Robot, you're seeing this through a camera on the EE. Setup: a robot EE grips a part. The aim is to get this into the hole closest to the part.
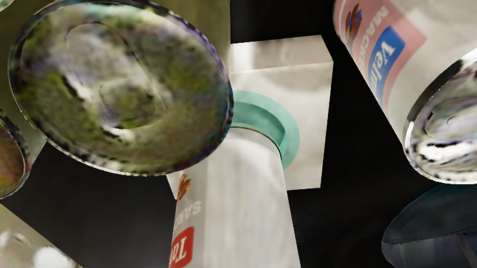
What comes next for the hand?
Move the part 5.5 mm nearer to the camera. Then guide it straight in.
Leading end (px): (231, 160)
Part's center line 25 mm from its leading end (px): (232, 198)
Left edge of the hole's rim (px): (176, 146)
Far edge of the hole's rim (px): (232, 181)
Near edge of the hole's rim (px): (231, 101)
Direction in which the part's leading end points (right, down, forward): [-0.04, -0.67, 0.74]
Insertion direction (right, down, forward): [-0.02, -0.67, 0.74]
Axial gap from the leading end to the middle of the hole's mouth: 5.4 mm
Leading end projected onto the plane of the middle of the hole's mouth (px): (231, 153)
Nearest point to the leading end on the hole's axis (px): (232, 153)
